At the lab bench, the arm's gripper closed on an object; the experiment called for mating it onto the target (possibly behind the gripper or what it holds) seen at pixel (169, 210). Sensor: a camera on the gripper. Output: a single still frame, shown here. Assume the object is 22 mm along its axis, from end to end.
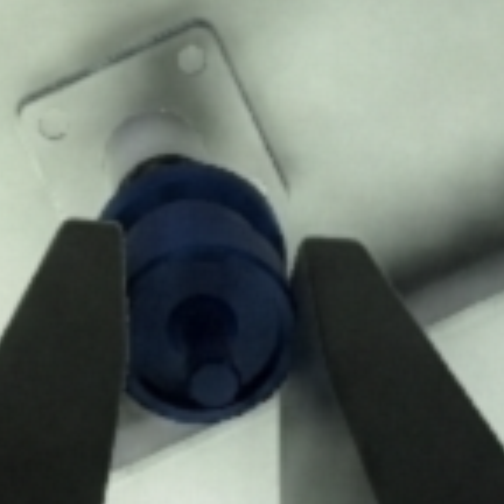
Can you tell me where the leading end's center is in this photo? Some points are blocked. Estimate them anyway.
[186, 251]
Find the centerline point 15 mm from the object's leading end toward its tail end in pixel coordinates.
[204, 339]
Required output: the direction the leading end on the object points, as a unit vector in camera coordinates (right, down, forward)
[-0.08, -0.26, 0.96]
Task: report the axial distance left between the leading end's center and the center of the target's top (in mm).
1.4
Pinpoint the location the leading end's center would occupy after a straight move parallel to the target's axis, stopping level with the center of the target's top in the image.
[184, 245]
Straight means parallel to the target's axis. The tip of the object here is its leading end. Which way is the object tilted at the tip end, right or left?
Right
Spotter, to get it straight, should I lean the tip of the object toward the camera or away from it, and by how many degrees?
Away from the camera, 6°
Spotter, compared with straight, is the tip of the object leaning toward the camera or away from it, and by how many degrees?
Toward the camera, 6°
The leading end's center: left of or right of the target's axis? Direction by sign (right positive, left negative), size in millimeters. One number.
0.3
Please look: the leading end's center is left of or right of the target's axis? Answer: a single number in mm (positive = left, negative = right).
-0.3
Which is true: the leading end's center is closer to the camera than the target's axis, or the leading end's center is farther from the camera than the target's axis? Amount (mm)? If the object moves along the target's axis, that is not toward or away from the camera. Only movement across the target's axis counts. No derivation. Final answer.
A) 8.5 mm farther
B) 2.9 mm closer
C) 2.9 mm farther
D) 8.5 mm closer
C
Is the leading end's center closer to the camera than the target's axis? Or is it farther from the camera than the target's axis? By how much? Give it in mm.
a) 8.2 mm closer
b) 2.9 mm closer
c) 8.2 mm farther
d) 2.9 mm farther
d
